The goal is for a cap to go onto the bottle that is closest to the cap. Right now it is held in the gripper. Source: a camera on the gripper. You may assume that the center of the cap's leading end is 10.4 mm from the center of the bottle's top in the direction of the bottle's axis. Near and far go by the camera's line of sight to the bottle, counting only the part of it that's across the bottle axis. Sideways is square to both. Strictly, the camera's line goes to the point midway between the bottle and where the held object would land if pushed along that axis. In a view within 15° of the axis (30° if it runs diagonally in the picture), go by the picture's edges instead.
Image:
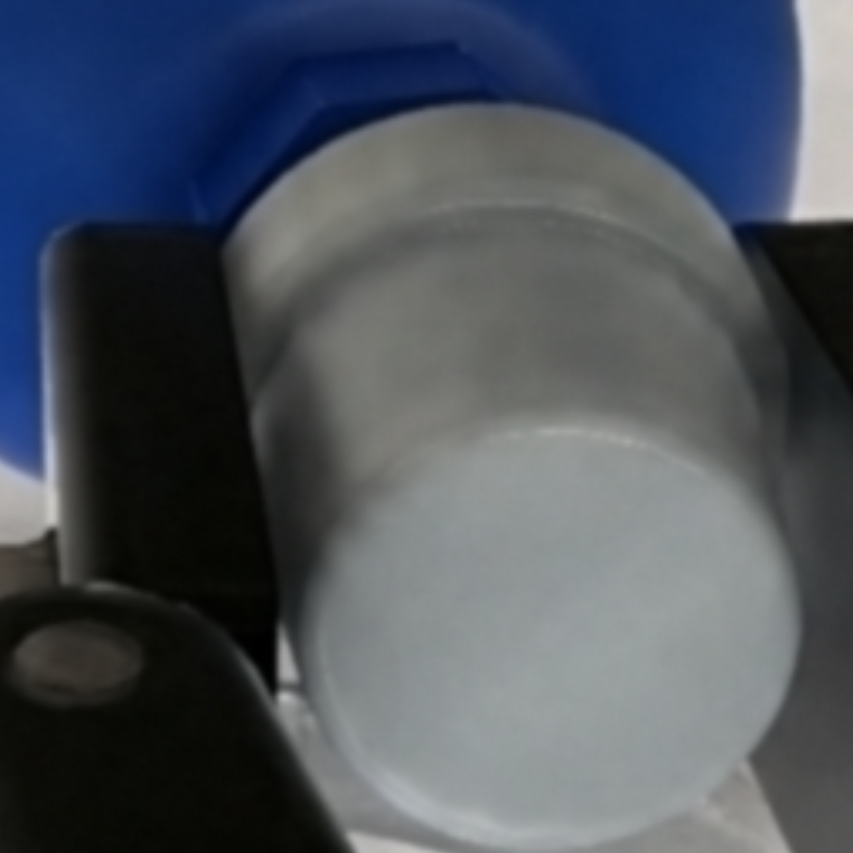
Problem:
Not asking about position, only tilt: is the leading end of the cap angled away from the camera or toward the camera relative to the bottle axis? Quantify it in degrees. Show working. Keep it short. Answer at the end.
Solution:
If it were straight, the cap would be seen about 23° from end-on
It's seen about 27° from end-on
Its tail end leans 27 - 23 = 4° away from the camera, so its leading end points toward the camera
So: 4° toward

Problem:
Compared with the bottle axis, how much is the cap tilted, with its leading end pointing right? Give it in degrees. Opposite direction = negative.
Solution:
7

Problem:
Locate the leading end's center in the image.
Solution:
(472, 363)

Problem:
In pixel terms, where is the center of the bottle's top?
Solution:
(420, 287)

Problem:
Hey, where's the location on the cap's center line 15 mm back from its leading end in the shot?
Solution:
(517, 531)

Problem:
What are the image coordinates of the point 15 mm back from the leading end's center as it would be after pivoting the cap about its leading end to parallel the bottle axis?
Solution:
(550, 493)

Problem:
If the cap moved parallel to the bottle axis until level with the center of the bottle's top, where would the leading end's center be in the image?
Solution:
(425, 285)

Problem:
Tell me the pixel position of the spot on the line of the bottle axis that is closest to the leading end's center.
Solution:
(466, 364)
